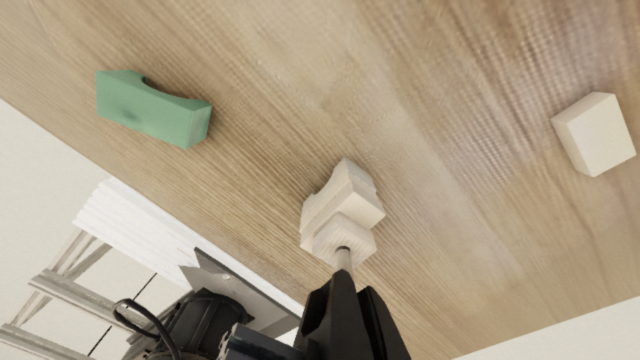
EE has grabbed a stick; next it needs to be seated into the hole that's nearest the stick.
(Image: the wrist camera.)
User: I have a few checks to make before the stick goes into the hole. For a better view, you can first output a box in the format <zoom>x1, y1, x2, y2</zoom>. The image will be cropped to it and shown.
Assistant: <zoom>290, 210, 390, 310</zoom>
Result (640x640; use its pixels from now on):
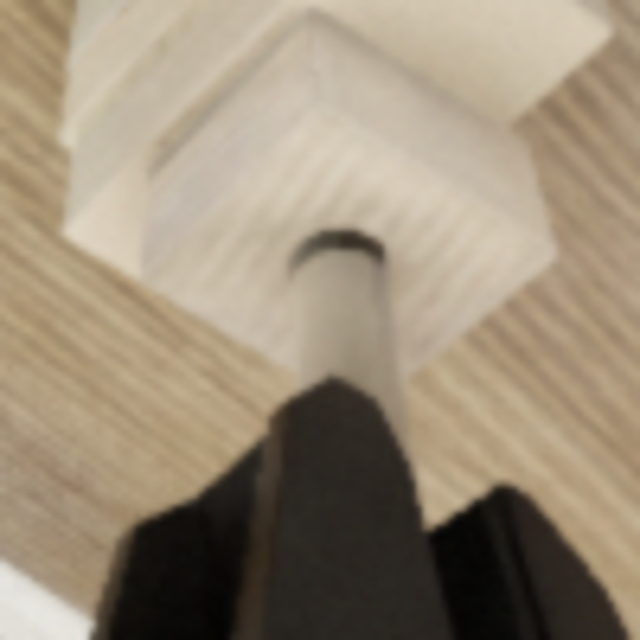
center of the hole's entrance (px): (340, 268)
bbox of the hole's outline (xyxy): [291, 231, 389, 304]
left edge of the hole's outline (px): (290, 271)
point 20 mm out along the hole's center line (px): (354, 443)
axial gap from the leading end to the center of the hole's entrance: 3 mm
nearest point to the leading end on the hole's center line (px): (342, 295)
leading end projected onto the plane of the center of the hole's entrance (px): (338, 256)
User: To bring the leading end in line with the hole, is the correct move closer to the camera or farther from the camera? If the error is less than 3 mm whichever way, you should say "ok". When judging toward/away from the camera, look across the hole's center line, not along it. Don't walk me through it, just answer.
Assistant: ok
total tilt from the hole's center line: 1°
